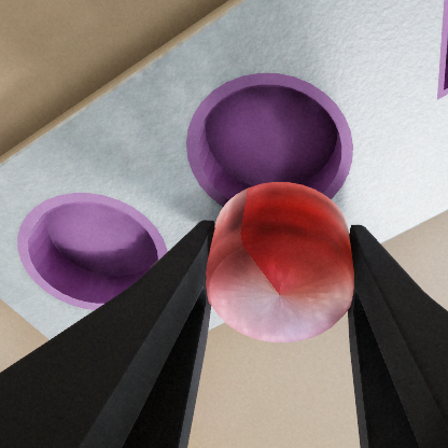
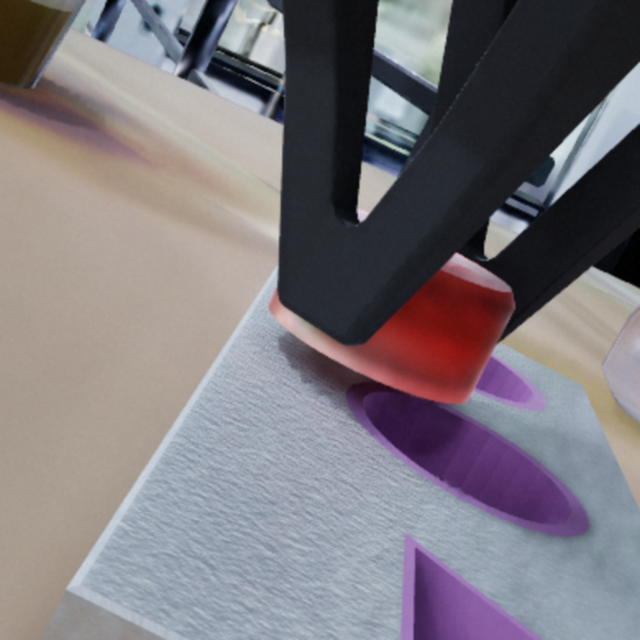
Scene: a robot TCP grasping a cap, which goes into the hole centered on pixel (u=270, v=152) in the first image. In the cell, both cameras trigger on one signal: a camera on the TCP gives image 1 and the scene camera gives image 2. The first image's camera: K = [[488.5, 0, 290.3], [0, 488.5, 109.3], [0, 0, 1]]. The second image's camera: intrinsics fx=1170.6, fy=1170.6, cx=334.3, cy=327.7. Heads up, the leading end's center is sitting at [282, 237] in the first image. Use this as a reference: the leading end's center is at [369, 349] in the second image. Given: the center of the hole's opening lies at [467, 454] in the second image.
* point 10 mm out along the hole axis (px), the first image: [268, 175]
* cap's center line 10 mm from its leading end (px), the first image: [281, 269]
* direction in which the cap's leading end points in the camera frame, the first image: [0.00, -0.46, 0.89]
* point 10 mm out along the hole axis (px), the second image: [501, 395]
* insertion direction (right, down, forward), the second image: [-0.45, 0.86, 0.24]
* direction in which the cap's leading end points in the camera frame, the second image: [-0.42, 0.88, 0.21]
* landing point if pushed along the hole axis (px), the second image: [354, 377]
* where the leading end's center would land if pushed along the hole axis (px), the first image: [282, 225]
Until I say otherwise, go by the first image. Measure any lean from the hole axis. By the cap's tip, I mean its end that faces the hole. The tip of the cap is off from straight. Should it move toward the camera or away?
away
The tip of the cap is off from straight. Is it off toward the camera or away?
toward
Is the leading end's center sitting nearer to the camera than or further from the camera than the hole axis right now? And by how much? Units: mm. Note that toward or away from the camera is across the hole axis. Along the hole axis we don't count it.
further, 20.5 mm
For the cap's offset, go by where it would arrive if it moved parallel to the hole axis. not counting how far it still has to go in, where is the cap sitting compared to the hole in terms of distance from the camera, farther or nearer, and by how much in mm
farther, 20.5 mm
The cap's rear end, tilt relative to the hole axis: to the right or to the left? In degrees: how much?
left, 0.3°
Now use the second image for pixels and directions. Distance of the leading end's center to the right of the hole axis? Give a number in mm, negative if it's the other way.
-19.8
